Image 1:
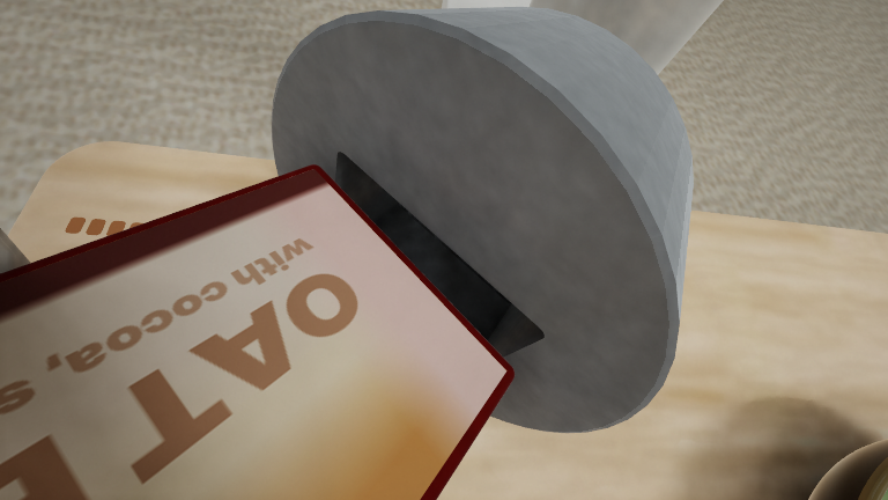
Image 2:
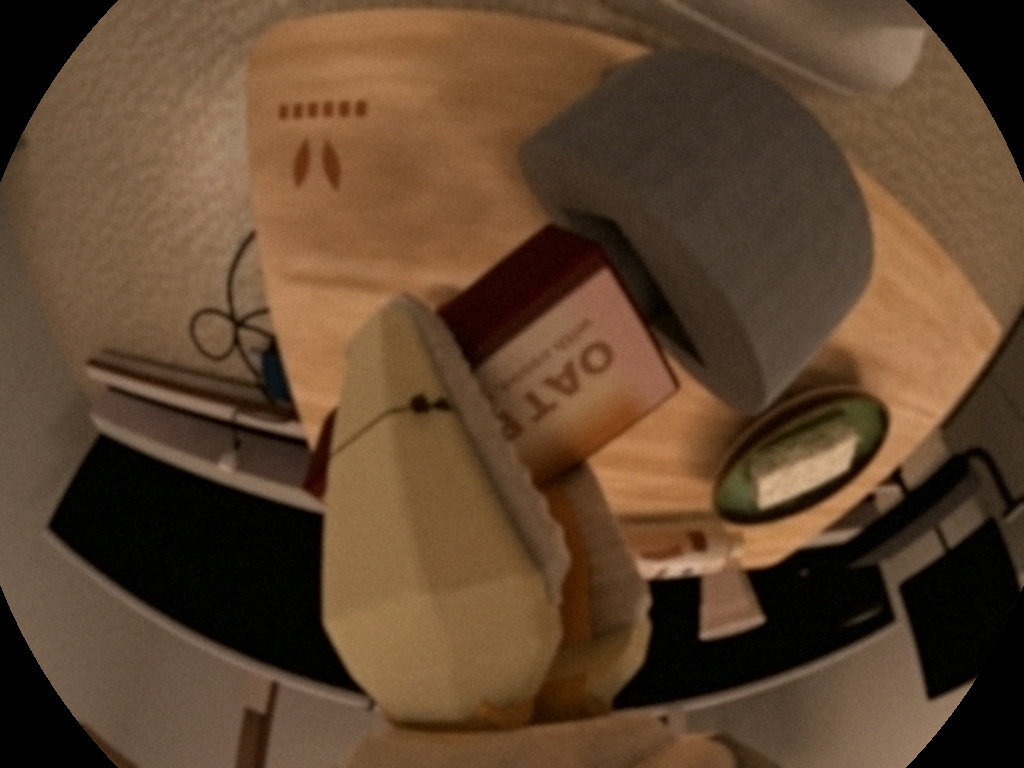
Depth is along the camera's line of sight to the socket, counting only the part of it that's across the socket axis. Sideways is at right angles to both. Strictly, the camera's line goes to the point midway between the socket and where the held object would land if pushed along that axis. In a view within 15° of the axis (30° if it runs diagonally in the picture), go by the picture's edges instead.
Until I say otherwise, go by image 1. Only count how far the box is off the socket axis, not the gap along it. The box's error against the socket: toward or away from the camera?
Toward
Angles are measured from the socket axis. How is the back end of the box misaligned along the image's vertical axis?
Tilted up
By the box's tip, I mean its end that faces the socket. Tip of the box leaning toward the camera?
Yes
